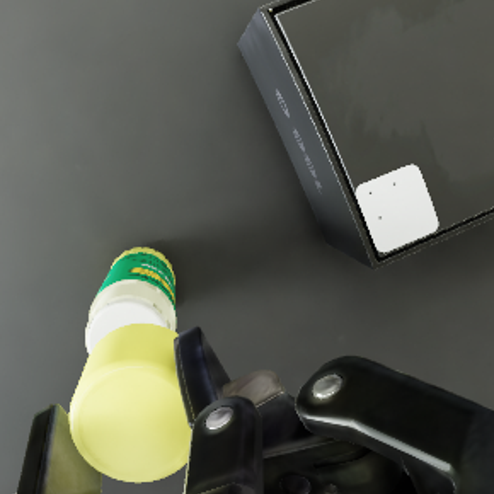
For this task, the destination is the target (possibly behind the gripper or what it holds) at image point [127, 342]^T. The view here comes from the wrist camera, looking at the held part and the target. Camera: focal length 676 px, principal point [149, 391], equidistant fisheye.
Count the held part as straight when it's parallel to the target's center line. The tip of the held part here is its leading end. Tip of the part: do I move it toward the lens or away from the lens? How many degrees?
Away from the lens, 3°

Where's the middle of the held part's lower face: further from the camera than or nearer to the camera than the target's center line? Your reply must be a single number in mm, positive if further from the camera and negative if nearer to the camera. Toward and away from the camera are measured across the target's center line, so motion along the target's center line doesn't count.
1.3

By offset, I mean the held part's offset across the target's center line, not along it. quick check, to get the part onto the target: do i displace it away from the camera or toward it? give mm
toward the camera, 1.3 mm
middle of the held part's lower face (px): [143, 378]
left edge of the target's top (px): [86, 335]
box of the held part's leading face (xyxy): [85, 322, 202, 431]
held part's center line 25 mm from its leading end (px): [136, 418]
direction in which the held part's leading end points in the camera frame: [0.05, -0.38, 0.92]
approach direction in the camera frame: [0.03, -0.33, 0.94]
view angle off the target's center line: 16 degrees
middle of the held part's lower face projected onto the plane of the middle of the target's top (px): [146, 349]
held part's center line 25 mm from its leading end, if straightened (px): [139, 413]
